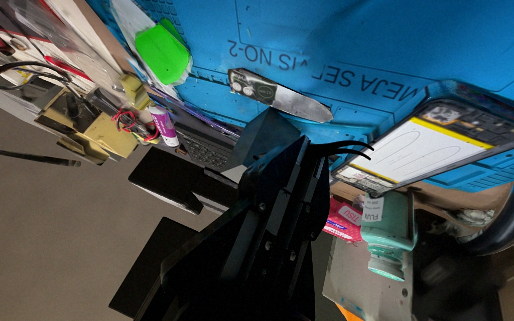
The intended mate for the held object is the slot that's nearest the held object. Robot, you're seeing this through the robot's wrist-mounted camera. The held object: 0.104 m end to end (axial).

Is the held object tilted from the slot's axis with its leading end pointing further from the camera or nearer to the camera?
Further
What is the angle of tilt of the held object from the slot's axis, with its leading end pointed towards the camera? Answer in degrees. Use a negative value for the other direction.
-8
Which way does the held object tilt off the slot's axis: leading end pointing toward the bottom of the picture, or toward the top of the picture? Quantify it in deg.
Up, 7°
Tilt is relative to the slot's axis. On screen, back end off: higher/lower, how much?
Lower, 7°
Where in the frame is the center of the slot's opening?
[257, 159]
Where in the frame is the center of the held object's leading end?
[261, 157]
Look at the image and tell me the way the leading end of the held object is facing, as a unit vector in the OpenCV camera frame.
[-0.44, 0.03, 0.90]
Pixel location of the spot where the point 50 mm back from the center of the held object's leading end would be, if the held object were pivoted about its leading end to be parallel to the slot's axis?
[297, 143]
